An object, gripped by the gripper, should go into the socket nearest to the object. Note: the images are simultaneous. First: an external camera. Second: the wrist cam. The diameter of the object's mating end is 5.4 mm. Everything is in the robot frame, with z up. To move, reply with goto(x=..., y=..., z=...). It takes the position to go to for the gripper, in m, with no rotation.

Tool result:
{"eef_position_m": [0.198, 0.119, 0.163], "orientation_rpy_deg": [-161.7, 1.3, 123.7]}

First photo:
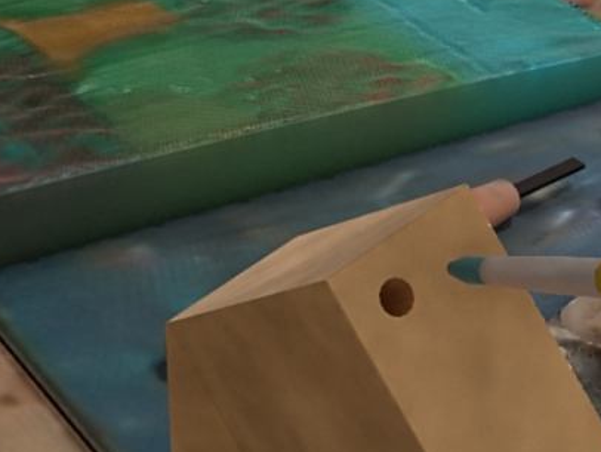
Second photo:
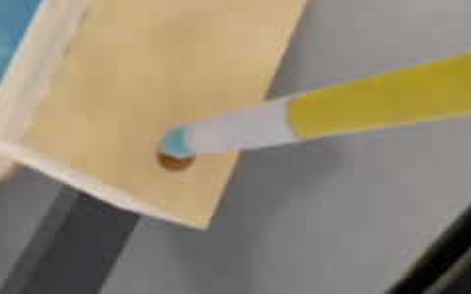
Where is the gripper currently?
[0.198, 0.119, 0.163]
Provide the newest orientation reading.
[-161.7, 1.3, 123.7]
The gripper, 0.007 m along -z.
goto(x=0.198, y=0.119, z=0.156)
